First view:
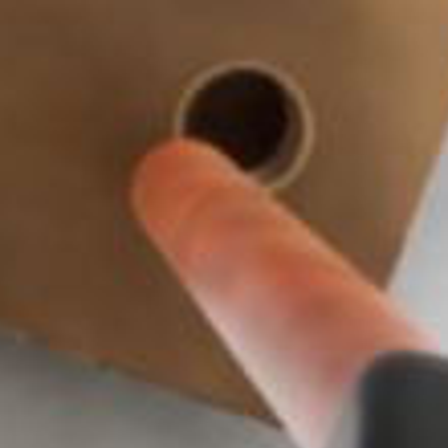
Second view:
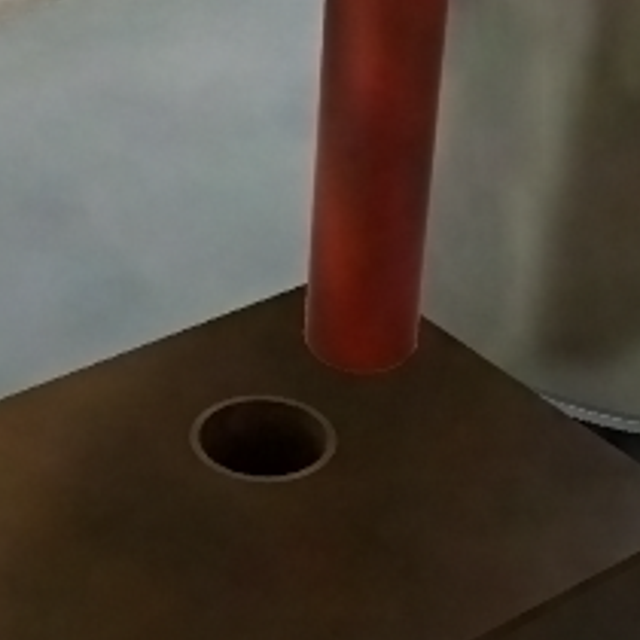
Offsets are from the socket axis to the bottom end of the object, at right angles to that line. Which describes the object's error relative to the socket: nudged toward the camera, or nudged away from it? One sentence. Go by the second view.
It's nudged away from the camera.

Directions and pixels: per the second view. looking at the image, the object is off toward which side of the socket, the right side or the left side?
the right side

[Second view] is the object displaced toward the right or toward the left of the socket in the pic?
toward the right

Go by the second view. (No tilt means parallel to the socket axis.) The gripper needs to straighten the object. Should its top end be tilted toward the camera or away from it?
away

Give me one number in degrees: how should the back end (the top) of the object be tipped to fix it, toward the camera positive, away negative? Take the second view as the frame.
-2°

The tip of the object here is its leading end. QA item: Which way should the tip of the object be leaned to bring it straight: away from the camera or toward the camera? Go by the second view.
The tip should be leaned 2° toward the camera.
